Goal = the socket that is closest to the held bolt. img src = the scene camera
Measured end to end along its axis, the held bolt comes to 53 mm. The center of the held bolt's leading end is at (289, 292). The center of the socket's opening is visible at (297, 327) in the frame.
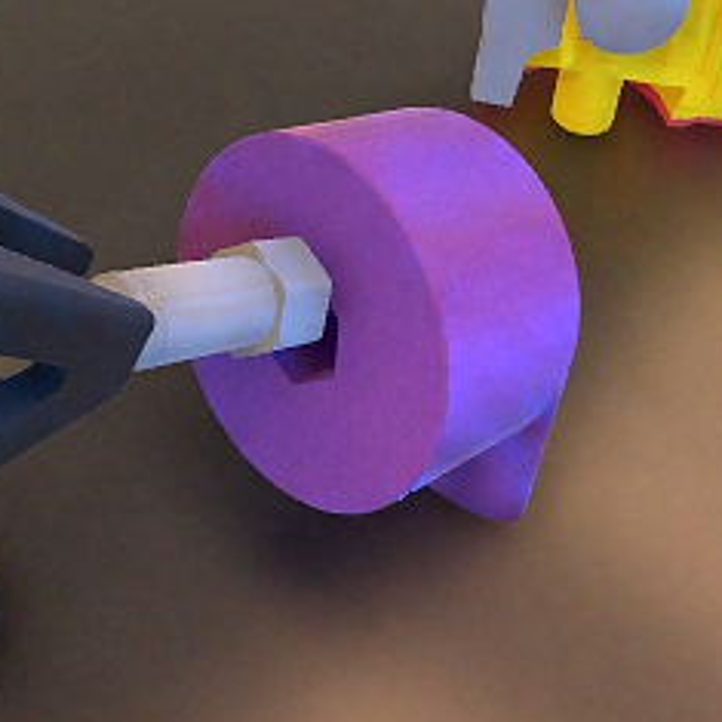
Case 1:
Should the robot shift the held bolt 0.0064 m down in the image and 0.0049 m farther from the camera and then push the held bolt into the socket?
No. Tilt the held bolt's tail end 6° down in the image and 7° farther from the camera, pivoting on its leading end. Then make that move, and push it straight in.
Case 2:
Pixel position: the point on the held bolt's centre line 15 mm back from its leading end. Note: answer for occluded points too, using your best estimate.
(224, 304)
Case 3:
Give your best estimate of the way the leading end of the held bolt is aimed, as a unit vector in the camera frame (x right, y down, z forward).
[0.54, -0.07, 0.84]
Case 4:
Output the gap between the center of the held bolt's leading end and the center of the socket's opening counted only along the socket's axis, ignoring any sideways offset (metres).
0.0030
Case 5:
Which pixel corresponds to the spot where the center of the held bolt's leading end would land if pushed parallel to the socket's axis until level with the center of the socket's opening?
(302, 288)
